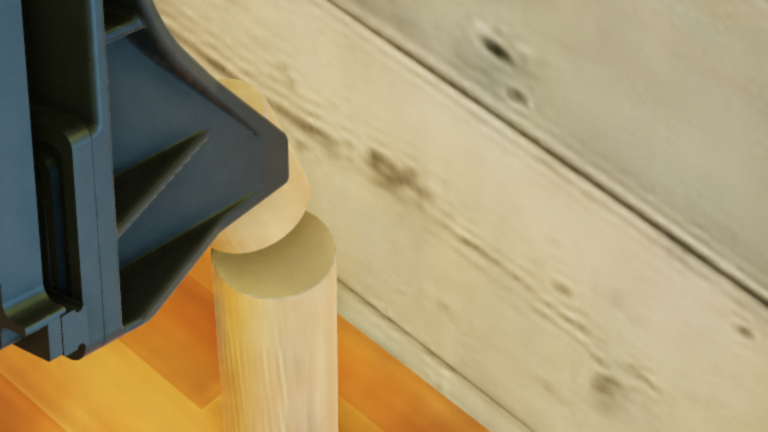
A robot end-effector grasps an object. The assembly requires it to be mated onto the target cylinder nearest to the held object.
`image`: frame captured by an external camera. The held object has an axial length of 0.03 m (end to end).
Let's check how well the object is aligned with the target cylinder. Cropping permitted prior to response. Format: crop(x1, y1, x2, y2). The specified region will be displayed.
crop(110, 70, 430, 390)
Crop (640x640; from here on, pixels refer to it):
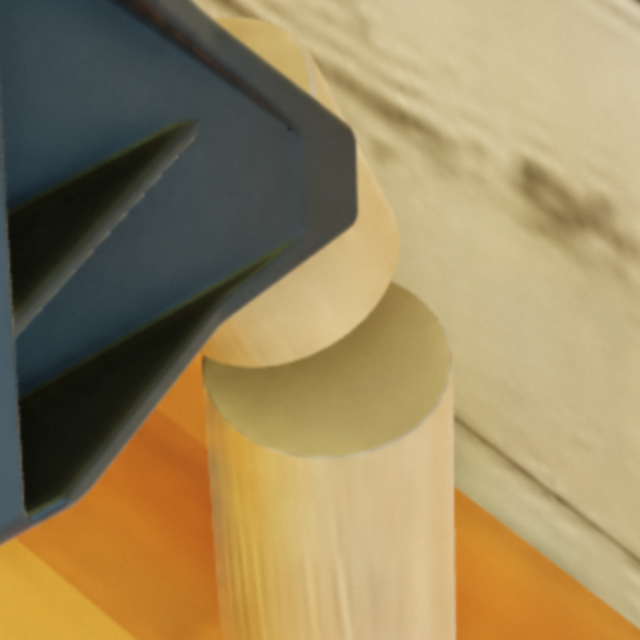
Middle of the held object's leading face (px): (283, 267)
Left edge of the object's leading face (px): (167, 296)
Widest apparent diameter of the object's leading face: 246 px
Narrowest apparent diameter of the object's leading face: 179 px
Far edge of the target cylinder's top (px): (322, 266)
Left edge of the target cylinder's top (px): (200, 366)
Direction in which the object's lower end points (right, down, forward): [0.29, 0.59, 0.75]
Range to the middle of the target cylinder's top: 54.3 cm
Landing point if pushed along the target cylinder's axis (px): (285, 319)
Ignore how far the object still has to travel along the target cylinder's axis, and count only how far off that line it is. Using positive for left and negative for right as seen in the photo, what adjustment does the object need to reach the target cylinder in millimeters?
-5 mm
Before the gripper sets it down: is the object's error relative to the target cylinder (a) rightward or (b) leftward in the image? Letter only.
b
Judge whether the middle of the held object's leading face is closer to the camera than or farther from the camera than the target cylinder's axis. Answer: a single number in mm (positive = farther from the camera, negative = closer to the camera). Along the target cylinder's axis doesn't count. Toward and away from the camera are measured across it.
7
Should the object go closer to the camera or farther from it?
Closer
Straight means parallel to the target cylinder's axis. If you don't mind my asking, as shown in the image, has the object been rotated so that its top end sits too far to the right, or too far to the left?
Its top end sits 17° too far to the left.
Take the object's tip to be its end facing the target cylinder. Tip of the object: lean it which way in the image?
Left
